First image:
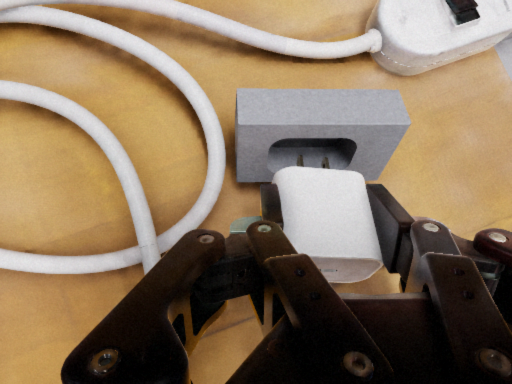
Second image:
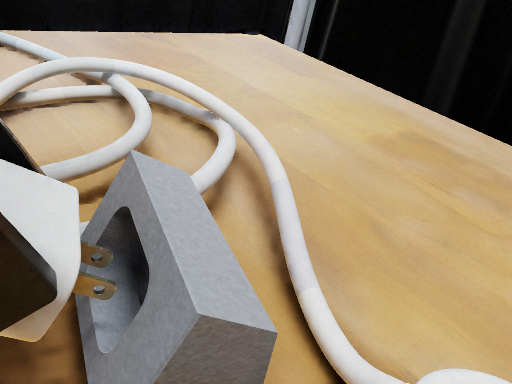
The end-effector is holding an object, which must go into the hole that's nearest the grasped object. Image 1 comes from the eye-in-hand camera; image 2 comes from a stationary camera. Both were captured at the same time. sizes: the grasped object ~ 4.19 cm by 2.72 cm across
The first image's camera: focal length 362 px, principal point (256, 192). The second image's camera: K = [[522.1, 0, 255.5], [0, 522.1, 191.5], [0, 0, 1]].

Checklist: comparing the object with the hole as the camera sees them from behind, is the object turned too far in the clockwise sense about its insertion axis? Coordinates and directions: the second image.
Yes
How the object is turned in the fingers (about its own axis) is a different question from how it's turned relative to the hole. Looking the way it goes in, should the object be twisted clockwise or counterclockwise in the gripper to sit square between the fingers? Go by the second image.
It should be twisted counterclockwise in the gripper.
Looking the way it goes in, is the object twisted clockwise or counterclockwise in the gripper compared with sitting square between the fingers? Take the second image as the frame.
It's twisted clockwise in the gripper.
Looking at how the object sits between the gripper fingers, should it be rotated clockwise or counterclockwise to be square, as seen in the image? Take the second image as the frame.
Counterclockwise
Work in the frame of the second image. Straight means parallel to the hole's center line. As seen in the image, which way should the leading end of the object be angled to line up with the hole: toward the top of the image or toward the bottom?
top
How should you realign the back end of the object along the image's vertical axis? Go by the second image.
Tilt it down
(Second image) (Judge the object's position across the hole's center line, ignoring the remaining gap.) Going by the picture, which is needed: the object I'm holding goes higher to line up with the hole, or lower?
higher
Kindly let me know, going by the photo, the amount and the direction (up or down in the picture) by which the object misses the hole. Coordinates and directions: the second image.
Down, 0.7 mm
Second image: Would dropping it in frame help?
No
